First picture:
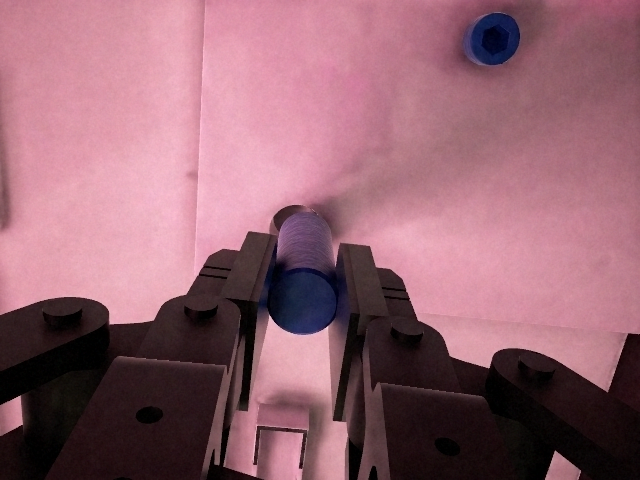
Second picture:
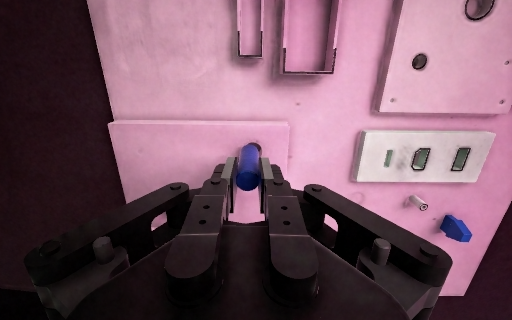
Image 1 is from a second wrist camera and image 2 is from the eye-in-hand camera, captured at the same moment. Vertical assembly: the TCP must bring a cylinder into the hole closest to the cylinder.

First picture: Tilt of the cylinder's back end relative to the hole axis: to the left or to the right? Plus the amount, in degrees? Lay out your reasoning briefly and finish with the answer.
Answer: Leading end at (305, 236)
30 mm back along its center line: (304, 271)
If it were straight, that would be at (303, 275)
The difference has a component of 0.3 px to the right
At about 4.12 px/mm, that's 0.3 / 4.12 = 0.1 mm
Its back end leans asin(0.1 / 30) = 0° that way
Final answer: 0°
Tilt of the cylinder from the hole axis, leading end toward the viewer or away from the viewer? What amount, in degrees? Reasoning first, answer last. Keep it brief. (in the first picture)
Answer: If it were straight, the cylinder would be seen about 19° from end-on
It's seen about 17° from end-on
Its back end leans 19 - 17 = 2° toward the viewer, so its leading end points away from the viewer
Final answer: away, 2°
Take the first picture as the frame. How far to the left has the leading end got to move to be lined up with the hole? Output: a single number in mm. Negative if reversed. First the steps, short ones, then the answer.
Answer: Leading end at (305, 236), hole at (296, 230)
Gap along the axis ≈ 3.7 mm
Pushed straight in, it lands at (305, 232)
Its miss has a component of 9.1 px to the right
Scale that way ≈ 3.31 px/mm
Offset = 9.1 / 3.31 = 2.7 mm
Final answer: 2.7
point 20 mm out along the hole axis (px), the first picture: (294, 254)
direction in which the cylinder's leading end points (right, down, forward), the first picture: [-0.02, -0.29, 0.96]
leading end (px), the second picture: (249, 152)
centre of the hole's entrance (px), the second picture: (252, 151)
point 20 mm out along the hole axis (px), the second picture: (252, 160)
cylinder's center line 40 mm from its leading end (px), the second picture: (247, 175)
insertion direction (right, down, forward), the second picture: [0.00, -0.37, 0.93]
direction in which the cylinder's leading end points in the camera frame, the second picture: [0.00, -0.41, 0.91]
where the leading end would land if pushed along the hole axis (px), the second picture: (249, 151)
